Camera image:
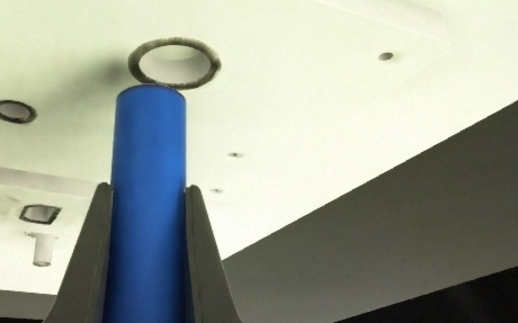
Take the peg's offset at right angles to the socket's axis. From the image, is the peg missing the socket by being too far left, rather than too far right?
Yes

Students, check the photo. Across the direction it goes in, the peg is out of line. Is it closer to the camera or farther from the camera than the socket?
Closer

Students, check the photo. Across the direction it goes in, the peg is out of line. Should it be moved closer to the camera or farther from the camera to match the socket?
Farther
